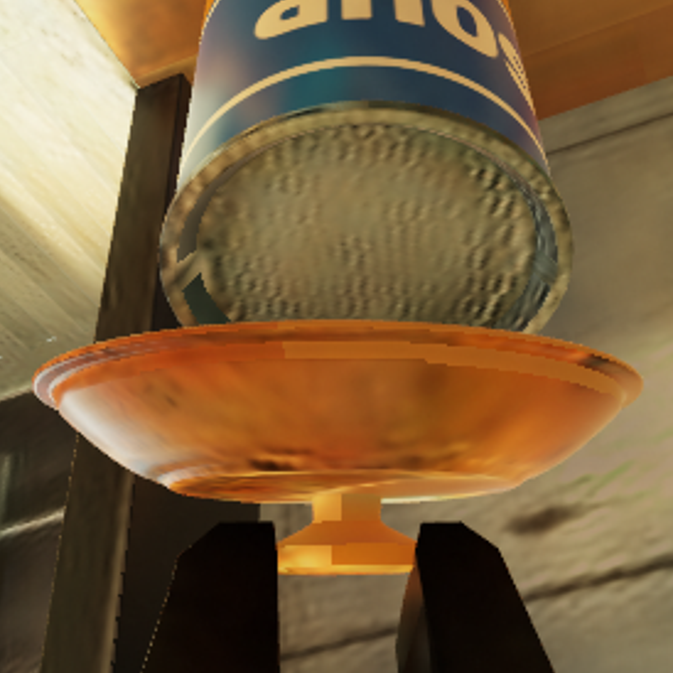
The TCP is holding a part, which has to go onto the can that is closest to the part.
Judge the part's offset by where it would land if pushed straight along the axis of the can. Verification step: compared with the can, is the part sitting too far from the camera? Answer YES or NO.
NO
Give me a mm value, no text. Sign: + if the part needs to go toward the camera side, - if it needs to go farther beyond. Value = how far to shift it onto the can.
-0.9
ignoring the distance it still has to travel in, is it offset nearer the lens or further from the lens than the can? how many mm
nearer the lens, 0.9 mm
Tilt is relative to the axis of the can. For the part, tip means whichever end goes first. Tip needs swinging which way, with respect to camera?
Away from the camera.
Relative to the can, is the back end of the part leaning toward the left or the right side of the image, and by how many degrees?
Toward the left side, 2 degrees
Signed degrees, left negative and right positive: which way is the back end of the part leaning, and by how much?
-2°
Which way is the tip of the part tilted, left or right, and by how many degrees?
Right, 2 degrees
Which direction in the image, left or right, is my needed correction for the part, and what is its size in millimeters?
Right, 4.1 mm
